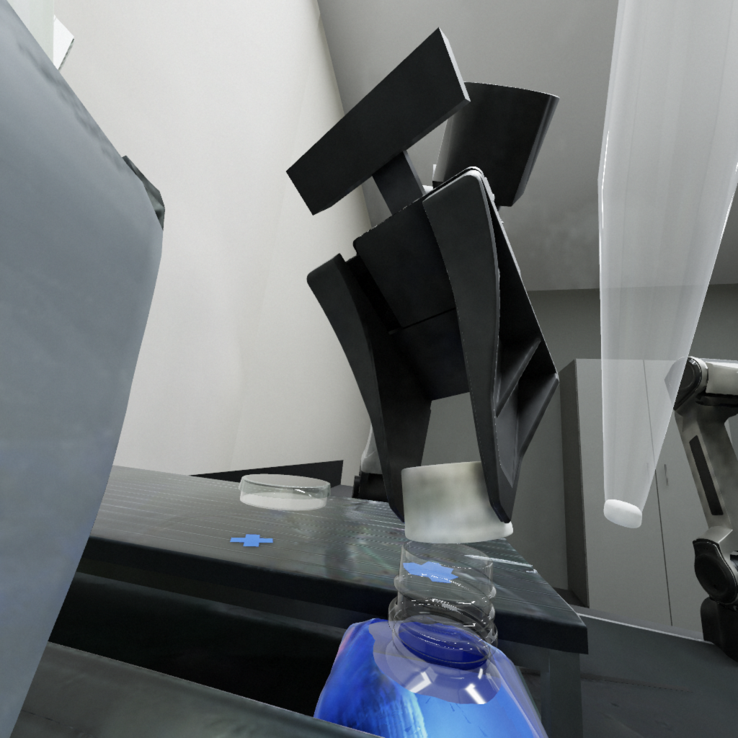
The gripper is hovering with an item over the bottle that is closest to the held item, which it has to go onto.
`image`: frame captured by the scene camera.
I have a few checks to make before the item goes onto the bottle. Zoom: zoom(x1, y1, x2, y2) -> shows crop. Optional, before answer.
zoom(400, 420, 580, 600)
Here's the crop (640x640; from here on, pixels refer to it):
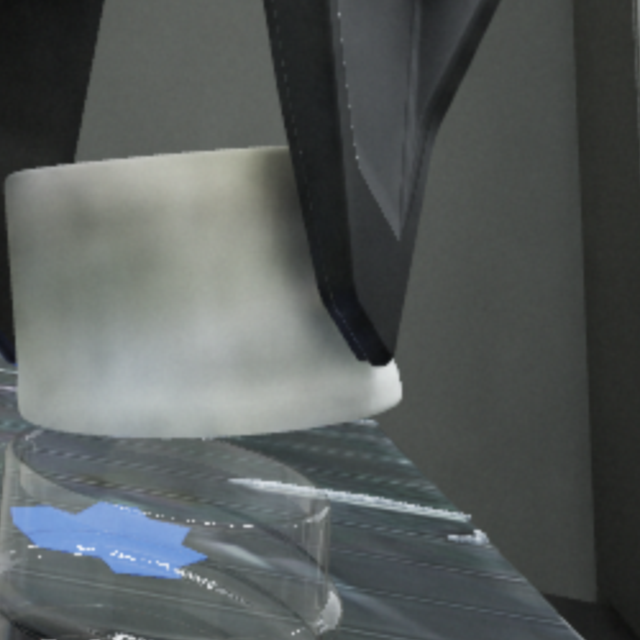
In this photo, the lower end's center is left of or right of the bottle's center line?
right
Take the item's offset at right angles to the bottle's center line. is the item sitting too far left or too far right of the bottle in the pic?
too far right
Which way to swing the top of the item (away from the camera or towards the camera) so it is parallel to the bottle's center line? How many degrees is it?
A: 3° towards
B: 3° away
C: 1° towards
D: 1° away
A
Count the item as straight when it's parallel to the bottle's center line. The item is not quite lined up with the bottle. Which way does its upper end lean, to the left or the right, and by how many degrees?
To the left, 11°
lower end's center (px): [204, 402]
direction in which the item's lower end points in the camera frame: [0.08, 0.94, -0.34]
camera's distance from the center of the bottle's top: 14.3 cm
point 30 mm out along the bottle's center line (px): [175, 175]
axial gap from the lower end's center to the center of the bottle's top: 6.6 mm
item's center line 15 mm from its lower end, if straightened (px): [209, 257]
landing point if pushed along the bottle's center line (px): [202, 468]
